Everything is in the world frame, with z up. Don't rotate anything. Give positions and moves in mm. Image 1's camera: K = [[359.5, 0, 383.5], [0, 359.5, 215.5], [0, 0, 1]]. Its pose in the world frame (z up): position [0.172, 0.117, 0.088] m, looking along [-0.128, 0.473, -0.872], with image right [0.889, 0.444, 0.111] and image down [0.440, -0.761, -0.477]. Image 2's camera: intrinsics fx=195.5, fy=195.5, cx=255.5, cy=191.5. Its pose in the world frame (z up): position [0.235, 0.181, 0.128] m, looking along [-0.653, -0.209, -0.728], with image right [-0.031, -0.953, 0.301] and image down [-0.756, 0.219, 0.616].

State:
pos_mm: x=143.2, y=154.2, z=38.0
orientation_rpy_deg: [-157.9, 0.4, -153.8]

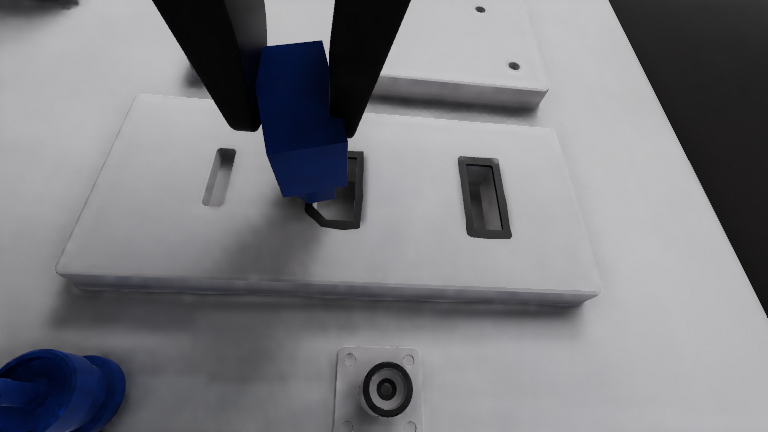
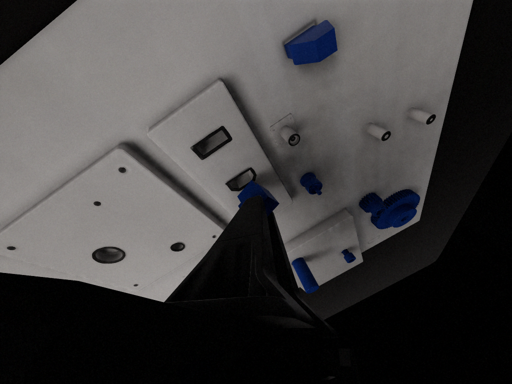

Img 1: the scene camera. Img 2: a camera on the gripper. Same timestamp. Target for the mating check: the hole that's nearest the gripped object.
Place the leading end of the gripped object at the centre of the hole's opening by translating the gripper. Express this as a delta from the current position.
x=5.1, y=2.2, z=-5.9
